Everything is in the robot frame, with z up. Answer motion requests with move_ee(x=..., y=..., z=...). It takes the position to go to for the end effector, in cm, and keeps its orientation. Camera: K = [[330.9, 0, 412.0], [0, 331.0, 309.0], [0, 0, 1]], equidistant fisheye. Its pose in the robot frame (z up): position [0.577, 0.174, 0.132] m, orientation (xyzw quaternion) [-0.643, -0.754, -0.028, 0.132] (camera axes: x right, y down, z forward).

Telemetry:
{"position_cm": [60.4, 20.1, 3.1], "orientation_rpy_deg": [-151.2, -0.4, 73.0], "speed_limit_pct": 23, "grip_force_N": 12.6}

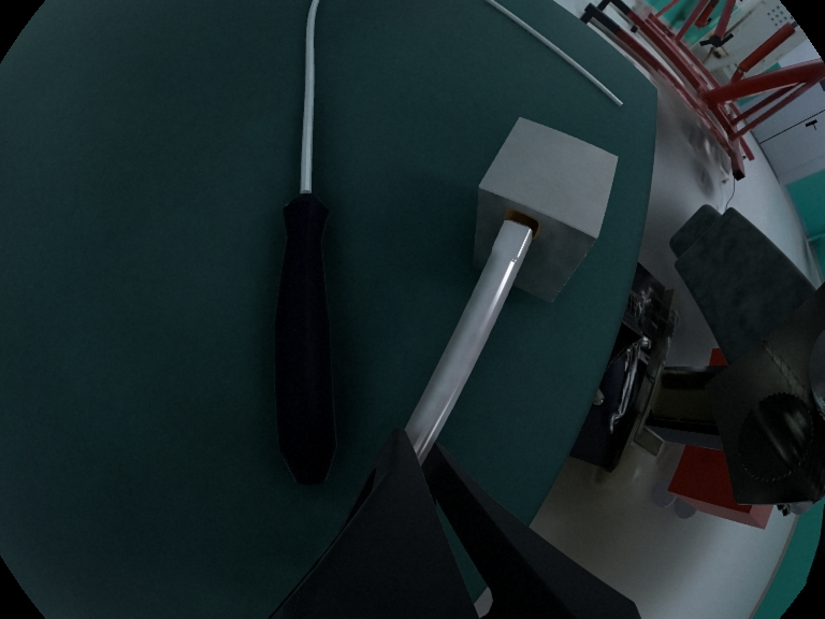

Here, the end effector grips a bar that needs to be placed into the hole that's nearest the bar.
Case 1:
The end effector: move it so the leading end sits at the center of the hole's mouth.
move_ee(x=60.3, y=20.2, z=3.1)

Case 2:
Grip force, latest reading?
12.6 N
